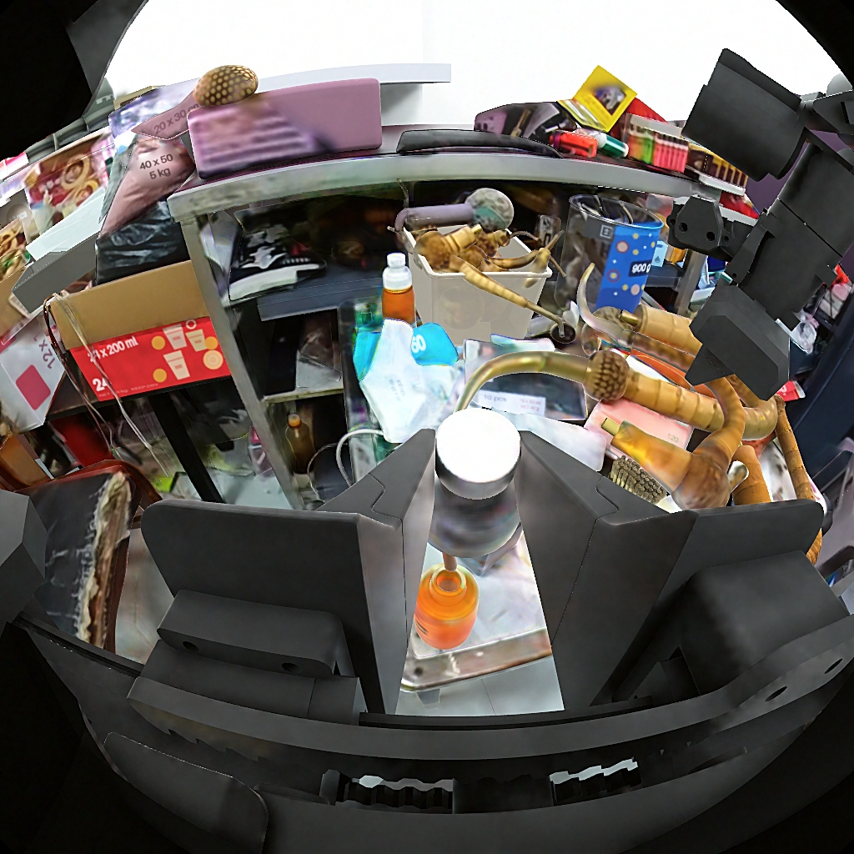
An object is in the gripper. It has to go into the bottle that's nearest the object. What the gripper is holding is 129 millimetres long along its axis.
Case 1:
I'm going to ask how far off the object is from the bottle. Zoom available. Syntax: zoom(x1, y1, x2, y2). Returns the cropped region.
zoom(410, 510, 510, 610)
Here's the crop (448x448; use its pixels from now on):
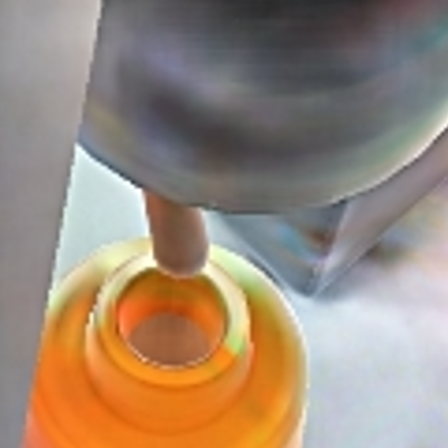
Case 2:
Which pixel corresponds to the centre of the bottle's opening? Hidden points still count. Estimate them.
x=172, y=315
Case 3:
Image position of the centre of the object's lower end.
x=180, y=253
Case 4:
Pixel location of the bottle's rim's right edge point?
x=227, y=320
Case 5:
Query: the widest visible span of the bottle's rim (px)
109
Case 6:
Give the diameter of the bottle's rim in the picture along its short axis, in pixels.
99
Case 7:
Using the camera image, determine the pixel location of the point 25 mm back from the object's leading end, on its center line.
x=191, y=196
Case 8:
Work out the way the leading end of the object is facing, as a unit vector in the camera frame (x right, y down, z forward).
[0.01, 0.56, 0.83]
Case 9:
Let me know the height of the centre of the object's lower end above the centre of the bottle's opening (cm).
2.72
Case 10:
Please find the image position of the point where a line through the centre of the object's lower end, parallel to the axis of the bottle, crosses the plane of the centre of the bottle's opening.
x=171, y=333
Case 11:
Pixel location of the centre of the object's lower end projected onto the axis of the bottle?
x=181, y=233
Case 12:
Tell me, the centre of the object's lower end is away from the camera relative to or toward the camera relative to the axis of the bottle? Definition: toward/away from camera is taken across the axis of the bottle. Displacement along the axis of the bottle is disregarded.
toward
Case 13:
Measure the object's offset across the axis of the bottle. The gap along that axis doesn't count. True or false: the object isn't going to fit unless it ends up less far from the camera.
False
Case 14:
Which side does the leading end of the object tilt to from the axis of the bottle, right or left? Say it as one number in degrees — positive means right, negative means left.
-1
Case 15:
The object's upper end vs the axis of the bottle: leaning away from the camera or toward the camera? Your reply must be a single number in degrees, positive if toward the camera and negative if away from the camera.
9
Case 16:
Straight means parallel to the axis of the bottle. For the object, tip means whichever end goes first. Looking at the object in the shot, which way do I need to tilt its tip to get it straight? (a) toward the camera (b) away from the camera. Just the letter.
a
